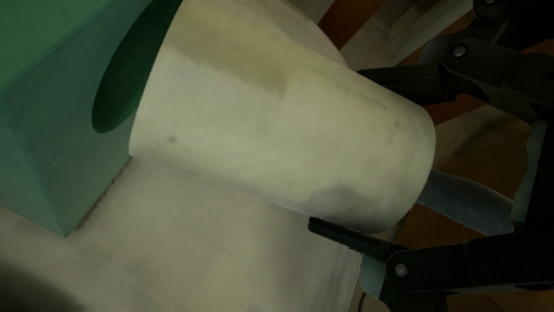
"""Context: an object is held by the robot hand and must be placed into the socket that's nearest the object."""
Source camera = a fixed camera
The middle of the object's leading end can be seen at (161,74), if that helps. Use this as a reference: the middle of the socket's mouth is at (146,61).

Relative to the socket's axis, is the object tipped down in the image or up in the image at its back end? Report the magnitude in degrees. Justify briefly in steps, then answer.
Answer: Leading end at (161,74)
50 mm back along its center line: (282,126)
If it were straight, that would be at (276,146)
The difference has a component of 21.1 px up in the image
At about 2.51 px/mm, that's 21.1 / 2.51 = 8.4 mm
Its back end leans asin(8.4 / 50) = 10° that way, so its leading end points down in the image
Final answer: up, 10 deg

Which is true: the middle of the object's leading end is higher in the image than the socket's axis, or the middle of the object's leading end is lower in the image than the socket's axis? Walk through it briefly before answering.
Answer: Leading end at (161,74), socket at (146,61)
Gap along the axis ≈ 7.9 mm
Pushed straight in, it lands at (141,62)
Its miss has a component of 3.0 px down in the image
Scale that way ≈ 2.73 px/mm
Offset = 3.0 / 2.73 = 1.1 mm
Final answer: lower

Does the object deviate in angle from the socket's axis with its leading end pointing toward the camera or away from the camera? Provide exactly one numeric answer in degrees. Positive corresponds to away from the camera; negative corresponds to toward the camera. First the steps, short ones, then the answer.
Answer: If it were straight, the object would be seen about 77° from end-on
It's seen about 85° from end-on
Its back end leans 85 - 77 = 8° away from the camera, so its leading end points toward the camera
Final answer: -8
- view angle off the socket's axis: 75 deg
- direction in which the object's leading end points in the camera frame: [-0.89, -0.35, -0.29]
